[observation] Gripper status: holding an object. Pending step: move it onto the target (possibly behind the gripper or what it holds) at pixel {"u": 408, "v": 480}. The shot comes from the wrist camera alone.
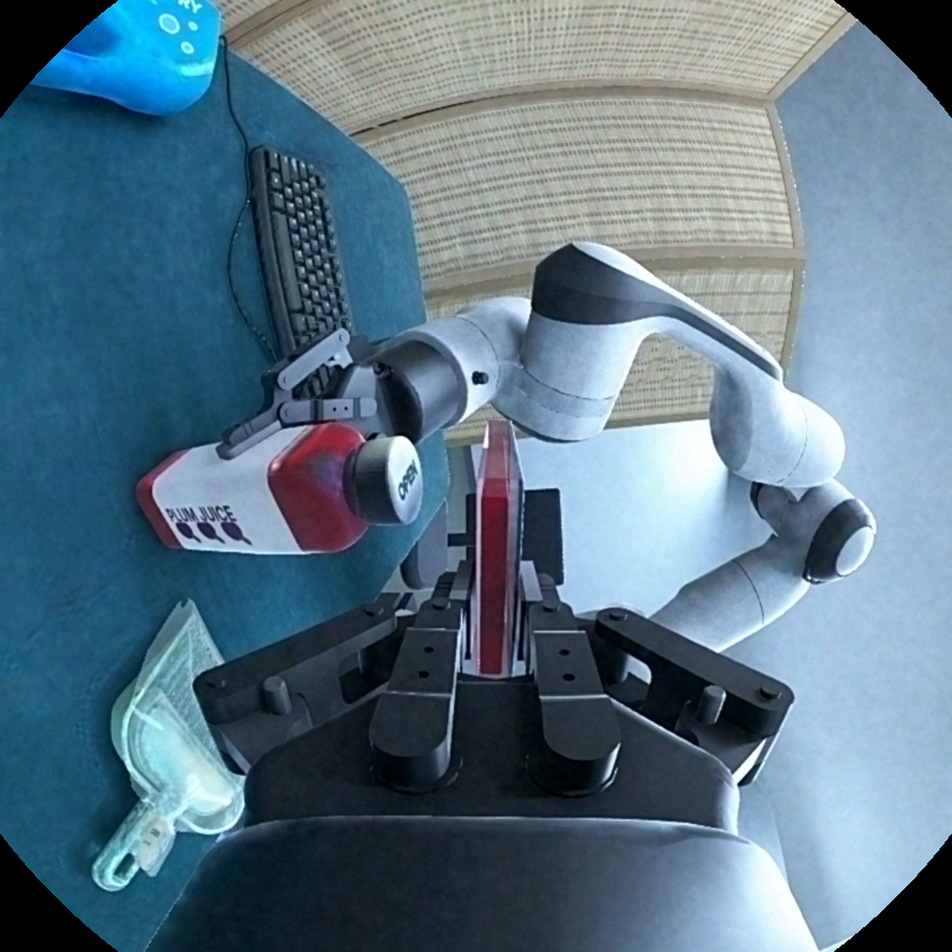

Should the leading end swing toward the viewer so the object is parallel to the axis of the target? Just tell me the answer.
no
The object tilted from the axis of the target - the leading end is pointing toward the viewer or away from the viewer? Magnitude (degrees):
toward, 10°
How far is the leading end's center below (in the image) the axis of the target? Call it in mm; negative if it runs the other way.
+25.9
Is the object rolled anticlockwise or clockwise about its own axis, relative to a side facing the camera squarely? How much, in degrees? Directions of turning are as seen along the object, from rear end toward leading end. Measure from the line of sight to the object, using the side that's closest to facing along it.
anticlockwise, 23°
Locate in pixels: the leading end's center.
(483, 530)
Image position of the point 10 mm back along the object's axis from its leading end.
(504, 530)
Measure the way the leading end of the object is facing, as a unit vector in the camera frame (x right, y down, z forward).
[-1.00, -0.02, 0.05]
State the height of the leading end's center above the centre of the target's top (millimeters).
34.9 mm
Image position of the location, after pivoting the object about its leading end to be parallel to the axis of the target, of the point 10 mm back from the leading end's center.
(504, 529)
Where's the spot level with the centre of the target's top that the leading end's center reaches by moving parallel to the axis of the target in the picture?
(413, 532)
